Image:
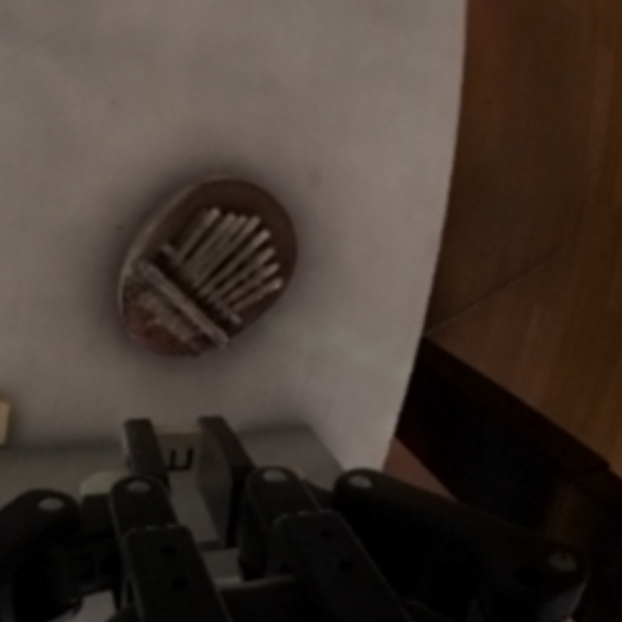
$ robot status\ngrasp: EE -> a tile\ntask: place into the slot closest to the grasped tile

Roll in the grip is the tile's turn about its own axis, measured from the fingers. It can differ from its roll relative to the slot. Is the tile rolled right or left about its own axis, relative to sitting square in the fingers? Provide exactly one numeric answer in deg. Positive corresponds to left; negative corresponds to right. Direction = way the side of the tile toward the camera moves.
0
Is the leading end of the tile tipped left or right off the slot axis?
left
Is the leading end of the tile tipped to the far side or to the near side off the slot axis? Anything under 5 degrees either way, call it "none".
far side
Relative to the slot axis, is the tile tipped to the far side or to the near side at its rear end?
near side
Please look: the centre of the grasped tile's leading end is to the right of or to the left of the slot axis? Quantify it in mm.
11 mm left
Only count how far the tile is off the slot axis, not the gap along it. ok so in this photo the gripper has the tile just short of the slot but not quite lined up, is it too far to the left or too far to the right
too far to the left
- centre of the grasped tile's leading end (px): (168, 481)
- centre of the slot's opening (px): (204, 546)
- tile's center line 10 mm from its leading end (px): (171, 455)
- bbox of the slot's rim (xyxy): [171, 538, 236, 555]
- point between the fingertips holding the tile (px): (170, 450)
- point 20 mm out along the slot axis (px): (206, 494)
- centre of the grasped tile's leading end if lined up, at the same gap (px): (207, 481)
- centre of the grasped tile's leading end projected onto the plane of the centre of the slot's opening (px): (167, 546)
